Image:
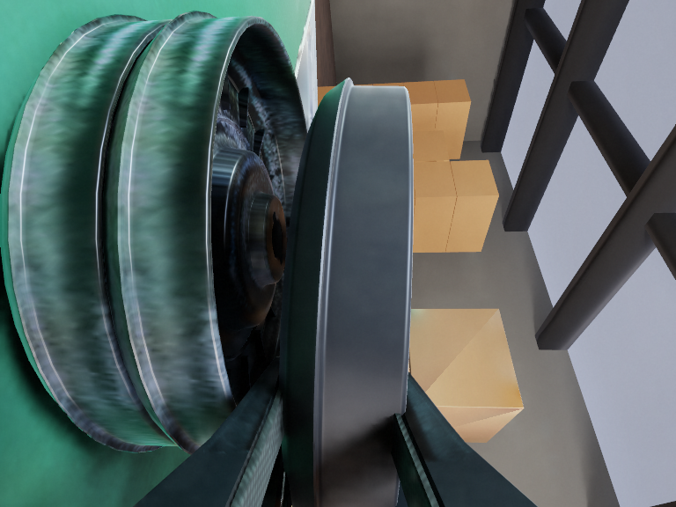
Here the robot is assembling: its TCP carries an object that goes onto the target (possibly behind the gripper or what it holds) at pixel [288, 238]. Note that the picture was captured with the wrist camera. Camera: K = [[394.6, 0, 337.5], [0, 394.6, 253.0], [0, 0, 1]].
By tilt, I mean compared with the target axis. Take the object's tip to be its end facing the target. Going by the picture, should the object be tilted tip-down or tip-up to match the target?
tip-down

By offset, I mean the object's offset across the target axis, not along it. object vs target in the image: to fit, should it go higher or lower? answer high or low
high
